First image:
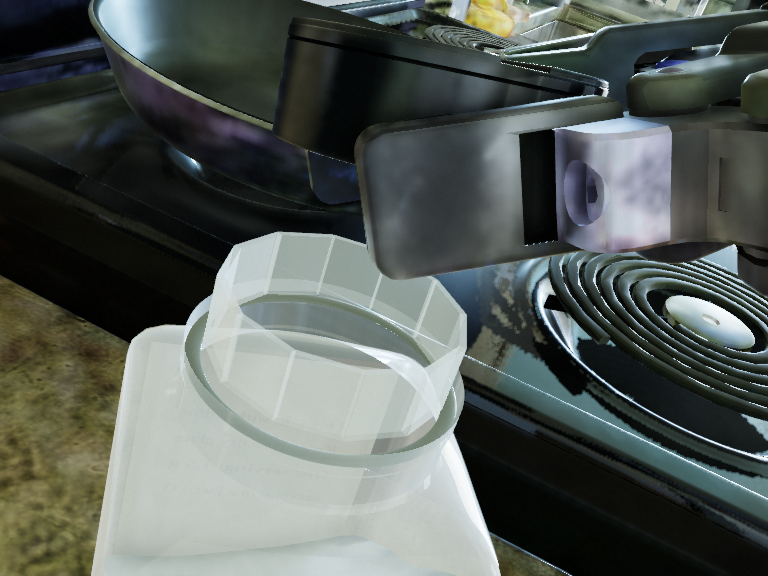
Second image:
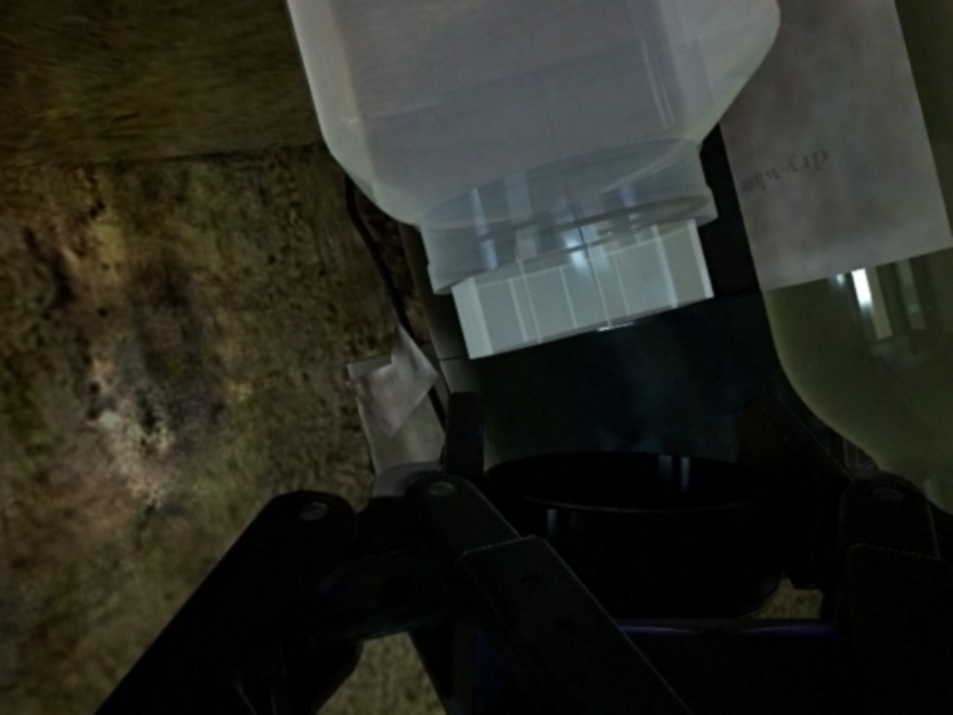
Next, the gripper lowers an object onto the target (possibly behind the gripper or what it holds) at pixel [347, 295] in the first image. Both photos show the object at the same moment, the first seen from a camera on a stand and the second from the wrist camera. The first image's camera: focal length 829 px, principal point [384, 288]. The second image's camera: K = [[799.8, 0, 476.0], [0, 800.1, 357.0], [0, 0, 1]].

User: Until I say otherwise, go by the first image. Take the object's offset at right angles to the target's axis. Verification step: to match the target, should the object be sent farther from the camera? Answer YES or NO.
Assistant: NO
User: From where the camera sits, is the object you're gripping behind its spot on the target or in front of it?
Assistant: Behind
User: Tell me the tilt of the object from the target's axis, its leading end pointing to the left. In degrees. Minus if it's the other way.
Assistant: -6
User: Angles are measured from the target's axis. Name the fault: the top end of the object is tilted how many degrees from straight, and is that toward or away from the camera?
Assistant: 13 degrees away from the camera
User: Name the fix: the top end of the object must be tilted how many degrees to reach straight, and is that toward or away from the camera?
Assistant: 13 degrees toward the camera
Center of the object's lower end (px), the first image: [426, 161]
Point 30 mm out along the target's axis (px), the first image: [391, 150]
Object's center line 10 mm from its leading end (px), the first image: [438, 105]
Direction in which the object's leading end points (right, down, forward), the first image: [-0.20, 0.95, 0.26]
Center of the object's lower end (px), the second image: [626, 476]
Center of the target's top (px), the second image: [590, 327]
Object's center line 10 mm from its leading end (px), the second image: [625, 528]
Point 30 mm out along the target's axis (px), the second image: [628, 474]
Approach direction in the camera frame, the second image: [-0.25, -0.97, -0.02]
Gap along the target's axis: 28.7 mm
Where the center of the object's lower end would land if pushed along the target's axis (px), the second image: [587, 329]
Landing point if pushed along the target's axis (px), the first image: [381, 296]
